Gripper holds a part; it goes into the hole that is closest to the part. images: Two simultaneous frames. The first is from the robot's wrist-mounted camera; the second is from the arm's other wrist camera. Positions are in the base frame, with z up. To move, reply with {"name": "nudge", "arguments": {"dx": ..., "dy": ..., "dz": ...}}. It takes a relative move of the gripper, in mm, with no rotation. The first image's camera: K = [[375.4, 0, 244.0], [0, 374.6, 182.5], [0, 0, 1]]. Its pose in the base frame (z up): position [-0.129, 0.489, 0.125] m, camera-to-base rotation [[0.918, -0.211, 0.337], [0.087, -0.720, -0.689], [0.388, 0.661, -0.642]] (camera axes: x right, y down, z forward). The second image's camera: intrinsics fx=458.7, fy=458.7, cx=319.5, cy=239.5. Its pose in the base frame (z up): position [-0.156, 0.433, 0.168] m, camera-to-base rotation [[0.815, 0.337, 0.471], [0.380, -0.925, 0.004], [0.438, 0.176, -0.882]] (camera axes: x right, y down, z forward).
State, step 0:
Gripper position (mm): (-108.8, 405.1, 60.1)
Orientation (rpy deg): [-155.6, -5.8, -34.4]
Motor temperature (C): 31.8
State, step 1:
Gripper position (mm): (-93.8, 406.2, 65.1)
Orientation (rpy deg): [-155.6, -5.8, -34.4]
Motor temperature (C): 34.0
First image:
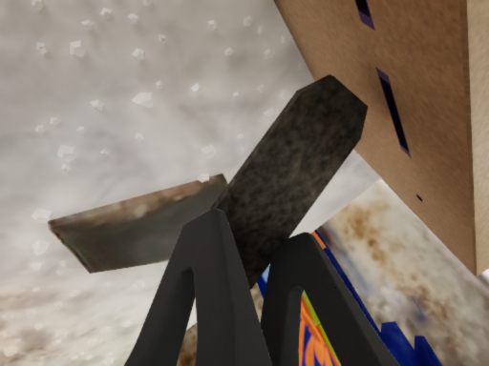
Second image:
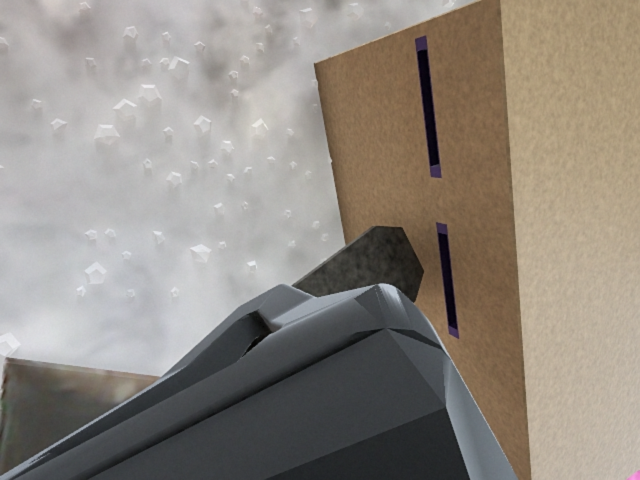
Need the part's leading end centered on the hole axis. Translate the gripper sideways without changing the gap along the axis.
{"name": "nudge", "arguments": {"dx": 6.3, "dy": -8.5, "dz": 8.4}}
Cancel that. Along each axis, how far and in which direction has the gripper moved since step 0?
(15.0, 1.1, 5.0)
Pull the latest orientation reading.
[-155.6, -5.8, -34.4]
